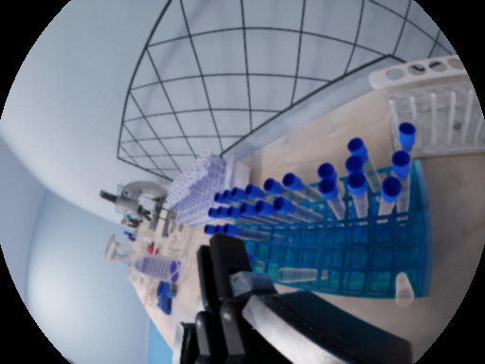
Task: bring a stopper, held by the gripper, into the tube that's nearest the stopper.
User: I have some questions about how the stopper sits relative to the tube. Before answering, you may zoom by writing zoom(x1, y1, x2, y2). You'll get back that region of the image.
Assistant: zoom(220, 200, 320, 300)
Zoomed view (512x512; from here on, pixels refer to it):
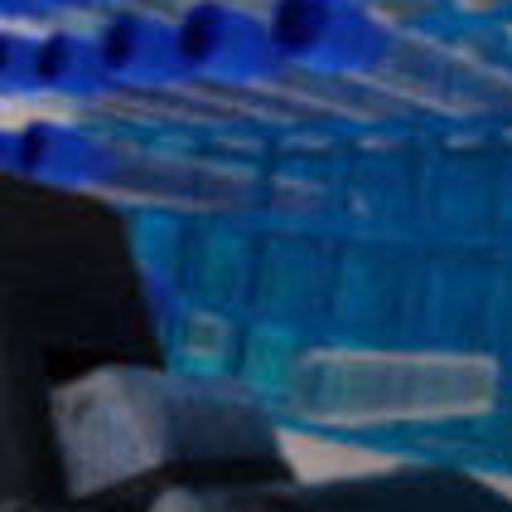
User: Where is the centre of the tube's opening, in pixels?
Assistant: [316, 387]
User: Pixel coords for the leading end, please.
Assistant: [148, 309]
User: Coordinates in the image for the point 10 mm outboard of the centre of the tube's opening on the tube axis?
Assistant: [275, 387]
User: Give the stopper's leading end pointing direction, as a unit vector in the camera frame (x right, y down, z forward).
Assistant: [0.78, 0.53, 0.35]
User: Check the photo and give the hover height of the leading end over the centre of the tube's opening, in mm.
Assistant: 35
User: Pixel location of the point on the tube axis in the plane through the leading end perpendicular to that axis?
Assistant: [153, 382]
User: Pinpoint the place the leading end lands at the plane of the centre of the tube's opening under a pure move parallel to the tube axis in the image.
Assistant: [308, 328]
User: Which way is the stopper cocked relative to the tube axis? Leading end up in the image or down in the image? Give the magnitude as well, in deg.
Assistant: Hard to tell from this view: probably between 7.0° up and 23.0° down. I'd look again from closer, or from another side.
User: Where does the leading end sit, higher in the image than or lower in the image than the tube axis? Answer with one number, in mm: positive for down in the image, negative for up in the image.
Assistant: -9
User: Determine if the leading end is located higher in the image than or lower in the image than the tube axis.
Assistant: Higher
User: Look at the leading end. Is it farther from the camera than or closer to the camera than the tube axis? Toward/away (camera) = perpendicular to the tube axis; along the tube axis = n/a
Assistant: Farther
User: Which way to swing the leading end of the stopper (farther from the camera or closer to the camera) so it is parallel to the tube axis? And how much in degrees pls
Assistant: Can't tell exactly from this view: somewhere between 6.0° closer and 24.0° farther. A closer look or another angle would help.
